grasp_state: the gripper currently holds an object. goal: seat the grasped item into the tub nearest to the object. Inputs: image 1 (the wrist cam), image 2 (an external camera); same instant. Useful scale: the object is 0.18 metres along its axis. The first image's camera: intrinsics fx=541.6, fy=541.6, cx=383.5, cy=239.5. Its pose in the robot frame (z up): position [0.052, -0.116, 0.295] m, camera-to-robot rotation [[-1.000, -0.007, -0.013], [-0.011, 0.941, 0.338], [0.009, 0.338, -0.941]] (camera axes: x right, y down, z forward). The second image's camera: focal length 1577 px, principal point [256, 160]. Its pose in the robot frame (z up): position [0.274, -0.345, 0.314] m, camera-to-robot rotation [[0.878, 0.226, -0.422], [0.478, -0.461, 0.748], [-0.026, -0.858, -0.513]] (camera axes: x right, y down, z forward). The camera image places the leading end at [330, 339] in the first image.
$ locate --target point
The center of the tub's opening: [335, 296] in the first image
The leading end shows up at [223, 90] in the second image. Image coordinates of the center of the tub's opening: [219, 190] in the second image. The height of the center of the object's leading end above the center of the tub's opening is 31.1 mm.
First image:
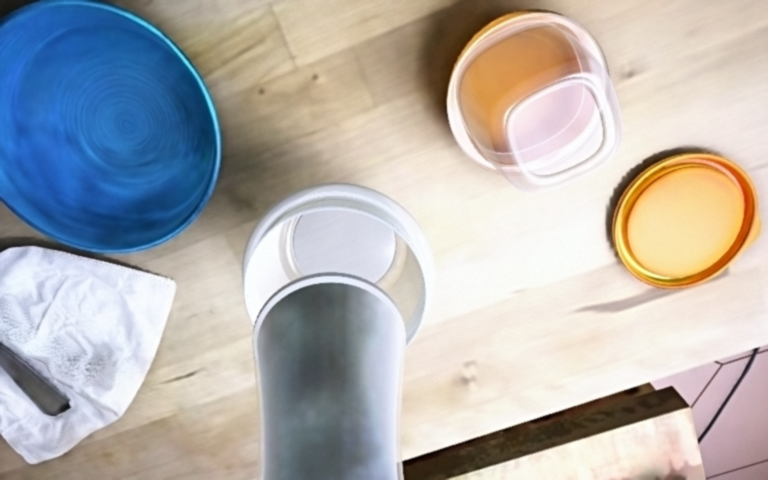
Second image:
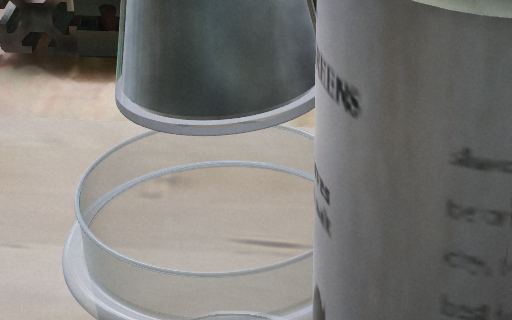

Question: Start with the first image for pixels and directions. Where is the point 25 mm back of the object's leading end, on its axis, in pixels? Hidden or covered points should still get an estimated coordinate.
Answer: [330, 376]
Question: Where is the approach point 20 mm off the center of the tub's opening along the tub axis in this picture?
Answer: [332, 316]
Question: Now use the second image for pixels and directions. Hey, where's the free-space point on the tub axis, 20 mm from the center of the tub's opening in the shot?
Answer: [216, 131]
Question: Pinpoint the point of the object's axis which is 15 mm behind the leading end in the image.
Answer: [219, 42]
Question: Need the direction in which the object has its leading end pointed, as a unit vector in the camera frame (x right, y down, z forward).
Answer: [0.08, 0.90, 0.44]
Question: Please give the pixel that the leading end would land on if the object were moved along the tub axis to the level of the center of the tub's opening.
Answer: [227, 182]
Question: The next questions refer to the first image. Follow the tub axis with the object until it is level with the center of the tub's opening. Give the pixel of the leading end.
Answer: [335, 305]
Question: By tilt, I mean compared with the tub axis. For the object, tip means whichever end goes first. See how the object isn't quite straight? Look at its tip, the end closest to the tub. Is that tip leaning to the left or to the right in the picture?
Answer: Left
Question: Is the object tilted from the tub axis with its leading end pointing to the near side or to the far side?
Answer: near side
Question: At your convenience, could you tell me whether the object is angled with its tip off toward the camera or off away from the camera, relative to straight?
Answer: Toward
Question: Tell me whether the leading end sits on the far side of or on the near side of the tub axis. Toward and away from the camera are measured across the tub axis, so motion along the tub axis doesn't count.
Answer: far side
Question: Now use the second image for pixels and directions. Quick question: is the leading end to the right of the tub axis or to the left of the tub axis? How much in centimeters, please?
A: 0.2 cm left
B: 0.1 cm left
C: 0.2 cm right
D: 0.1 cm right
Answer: C
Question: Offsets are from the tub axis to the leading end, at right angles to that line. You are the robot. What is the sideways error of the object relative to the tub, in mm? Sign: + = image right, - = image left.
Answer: +2 mm
